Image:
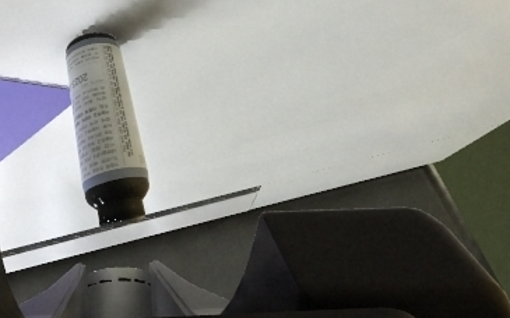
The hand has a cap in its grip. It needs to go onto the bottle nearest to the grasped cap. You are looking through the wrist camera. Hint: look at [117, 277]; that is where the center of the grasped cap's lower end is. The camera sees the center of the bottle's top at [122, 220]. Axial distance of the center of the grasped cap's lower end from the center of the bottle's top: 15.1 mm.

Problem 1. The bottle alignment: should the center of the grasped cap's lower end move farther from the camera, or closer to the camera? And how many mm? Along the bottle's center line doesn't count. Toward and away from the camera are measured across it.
Can't tell exactly from this view: somewhere between 5.0 mm closer and 6.0 mm farther. I'd look again from closer, or from another side.
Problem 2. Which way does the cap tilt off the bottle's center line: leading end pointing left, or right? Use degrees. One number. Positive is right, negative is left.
9
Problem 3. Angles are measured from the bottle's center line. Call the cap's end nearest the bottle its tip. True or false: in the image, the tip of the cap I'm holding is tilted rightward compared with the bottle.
True
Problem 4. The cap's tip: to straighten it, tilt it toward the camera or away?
Toward, by 10°.
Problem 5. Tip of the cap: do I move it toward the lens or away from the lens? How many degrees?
Toward the lens, 10°
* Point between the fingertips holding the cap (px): [114, 274]
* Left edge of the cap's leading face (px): [85, 278]
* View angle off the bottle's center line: 81°
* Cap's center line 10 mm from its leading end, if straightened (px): [124, 315]
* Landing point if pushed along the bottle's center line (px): [109, 224]
